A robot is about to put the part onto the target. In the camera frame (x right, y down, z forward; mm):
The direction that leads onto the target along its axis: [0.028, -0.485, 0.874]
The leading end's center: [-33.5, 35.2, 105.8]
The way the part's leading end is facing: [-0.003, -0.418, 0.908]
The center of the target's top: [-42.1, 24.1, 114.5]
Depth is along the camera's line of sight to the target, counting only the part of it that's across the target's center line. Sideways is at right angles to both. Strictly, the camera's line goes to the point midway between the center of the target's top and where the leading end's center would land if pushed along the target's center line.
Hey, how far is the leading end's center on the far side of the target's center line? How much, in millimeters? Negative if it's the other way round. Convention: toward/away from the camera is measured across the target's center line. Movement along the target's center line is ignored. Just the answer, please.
+0.8
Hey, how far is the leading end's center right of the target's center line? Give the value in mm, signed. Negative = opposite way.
+10.5
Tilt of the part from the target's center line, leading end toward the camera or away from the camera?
Away
